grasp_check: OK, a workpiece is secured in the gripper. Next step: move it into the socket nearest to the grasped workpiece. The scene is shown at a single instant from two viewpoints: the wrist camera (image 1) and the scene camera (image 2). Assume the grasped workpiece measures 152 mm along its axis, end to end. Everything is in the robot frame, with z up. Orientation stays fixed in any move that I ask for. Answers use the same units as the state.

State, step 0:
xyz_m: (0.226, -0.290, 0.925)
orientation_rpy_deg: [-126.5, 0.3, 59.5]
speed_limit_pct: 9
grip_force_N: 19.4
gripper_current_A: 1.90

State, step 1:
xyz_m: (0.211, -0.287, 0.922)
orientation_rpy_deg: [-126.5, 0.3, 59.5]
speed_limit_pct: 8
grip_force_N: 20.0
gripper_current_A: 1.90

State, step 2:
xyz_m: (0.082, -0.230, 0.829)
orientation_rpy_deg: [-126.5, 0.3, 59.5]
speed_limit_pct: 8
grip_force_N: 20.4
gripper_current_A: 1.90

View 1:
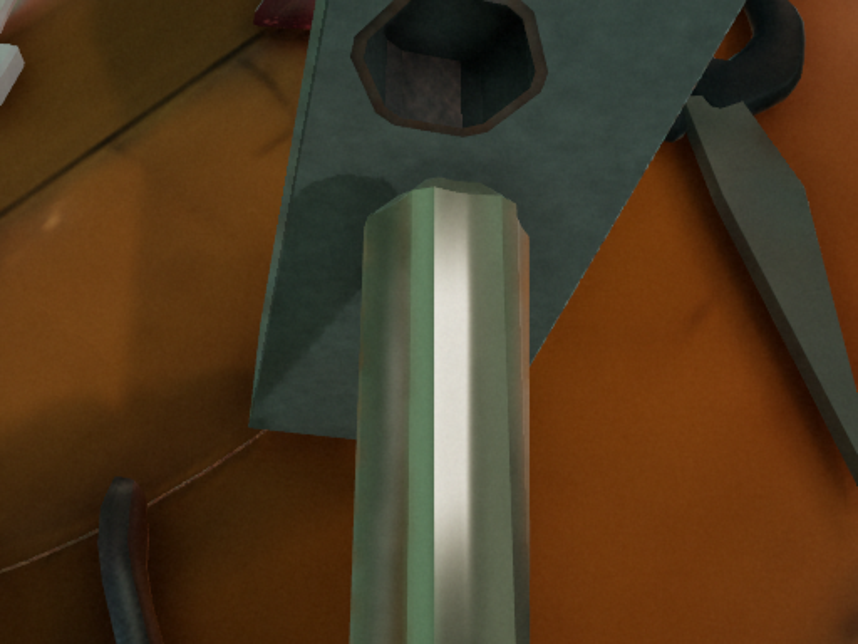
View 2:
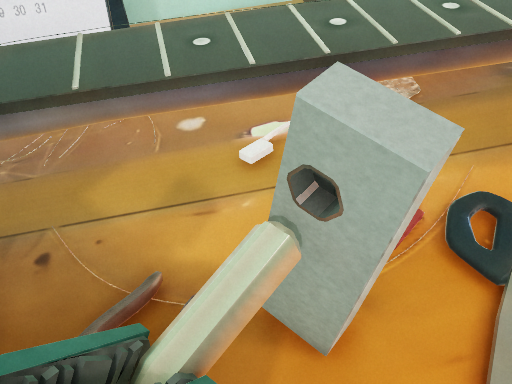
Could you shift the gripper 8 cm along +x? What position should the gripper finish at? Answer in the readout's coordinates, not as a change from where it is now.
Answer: (0.162, -0.230, 0.829)
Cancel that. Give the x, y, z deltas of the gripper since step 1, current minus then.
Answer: (-0.129, 0.057, -0.093)
